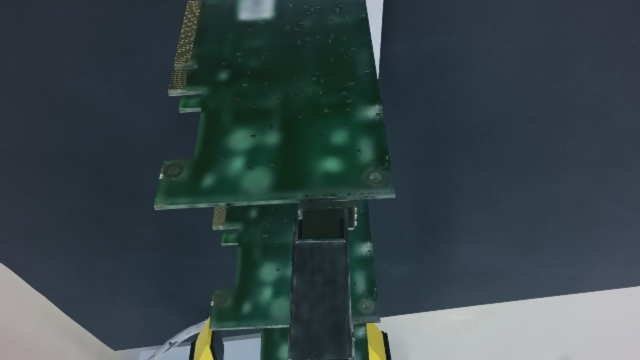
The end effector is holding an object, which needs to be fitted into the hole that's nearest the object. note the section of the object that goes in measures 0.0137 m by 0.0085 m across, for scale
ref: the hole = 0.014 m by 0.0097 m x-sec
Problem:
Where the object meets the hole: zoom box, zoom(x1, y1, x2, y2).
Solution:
zoom(220, 90, 480, 350)
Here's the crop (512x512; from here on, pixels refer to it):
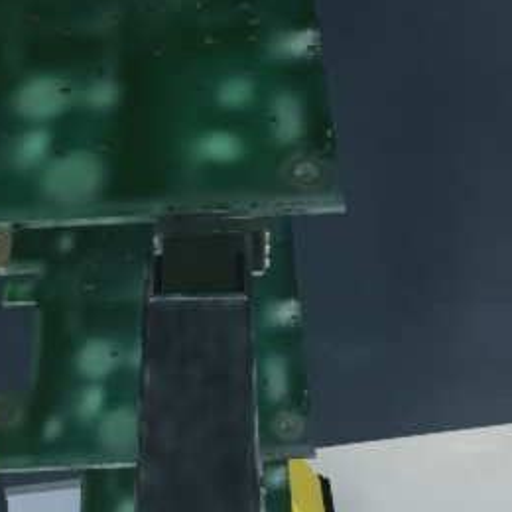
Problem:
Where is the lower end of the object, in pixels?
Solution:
(199, 249)
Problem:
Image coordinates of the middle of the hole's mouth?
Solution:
(212, 253)
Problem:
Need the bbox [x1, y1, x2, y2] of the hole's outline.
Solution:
[158, 229, 264, 276]
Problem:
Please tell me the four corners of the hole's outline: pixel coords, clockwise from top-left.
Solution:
(158, 234), (264, 229), (264, 271), (163, 276)
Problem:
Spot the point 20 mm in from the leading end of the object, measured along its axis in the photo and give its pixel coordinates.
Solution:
(199, 384)
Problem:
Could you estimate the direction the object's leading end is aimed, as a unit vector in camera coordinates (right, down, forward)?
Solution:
[0.00, -0.76, 0.65]
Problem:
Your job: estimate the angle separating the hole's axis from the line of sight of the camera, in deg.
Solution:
54
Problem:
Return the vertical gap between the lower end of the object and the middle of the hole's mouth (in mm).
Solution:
2.4
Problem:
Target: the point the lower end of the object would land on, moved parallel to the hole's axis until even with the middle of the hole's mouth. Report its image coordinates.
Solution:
(199, 234)
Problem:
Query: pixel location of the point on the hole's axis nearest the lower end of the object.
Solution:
(213, 268)
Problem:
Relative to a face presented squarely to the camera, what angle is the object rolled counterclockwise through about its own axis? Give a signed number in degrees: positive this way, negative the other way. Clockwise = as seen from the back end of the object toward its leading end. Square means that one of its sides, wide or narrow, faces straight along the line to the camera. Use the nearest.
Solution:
3
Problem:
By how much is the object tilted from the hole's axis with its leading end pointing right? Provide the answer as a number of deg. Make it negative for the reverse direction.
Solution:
2
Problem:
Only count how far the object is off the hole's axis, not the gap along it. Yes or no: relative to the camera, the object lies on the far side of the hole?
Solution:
No
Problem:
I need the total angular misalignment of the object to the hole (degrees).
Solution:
2
